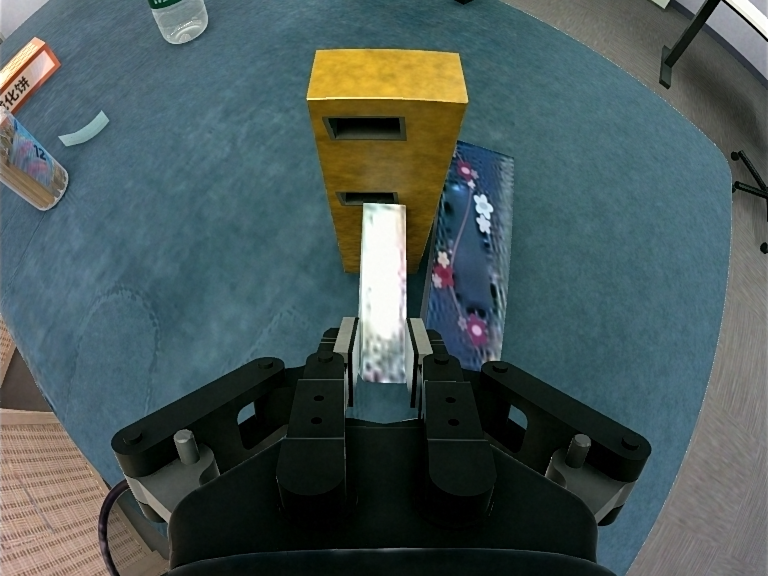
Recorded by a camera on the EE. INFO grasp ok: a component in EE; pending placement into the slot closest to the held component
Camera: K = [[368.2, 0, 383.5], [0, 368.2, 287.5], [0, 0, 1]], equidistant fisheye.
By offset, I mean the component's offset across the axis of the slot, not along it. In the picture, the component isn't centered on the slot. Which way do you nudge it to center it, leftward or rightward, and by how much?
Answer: Leftward, 7.6 mm
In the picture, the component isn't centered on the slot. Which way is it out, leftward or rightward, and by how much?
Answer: Rightward, 7.6 mm
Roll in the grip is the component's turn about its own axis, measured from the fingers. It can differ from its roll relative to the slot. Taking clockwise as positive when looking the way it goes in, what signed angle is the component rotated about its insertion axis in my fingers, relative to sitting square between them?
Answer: 6.3°
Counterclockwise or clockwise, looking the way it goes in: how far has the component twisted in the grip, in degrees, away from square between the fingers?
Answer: clockwise, 6.3 degrees
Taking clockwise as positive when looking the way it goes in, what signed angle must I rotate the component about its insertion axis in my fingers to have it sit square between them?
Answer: -6.3°
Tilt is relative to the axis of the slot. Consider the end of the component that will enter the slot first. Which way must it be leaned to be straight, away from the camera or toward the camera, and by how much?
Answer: Away from the camera, 9.0°
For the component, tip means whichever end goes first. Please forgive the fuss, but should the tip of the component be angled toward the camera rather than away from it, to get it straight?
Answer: No
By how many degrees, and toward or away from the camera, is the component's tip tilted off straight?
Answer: 9.0 degrees, toward the camera.
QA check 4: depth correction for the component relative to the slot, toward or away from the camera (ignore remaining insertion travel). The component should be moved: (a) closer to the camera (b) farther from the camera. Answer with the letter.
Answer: a
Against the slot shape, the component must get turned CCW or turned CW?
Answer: CCW
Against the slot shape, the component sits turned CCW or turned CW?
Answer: CW
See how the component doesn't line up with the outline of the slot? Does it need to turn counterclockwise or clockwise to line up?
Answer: counterclockwise
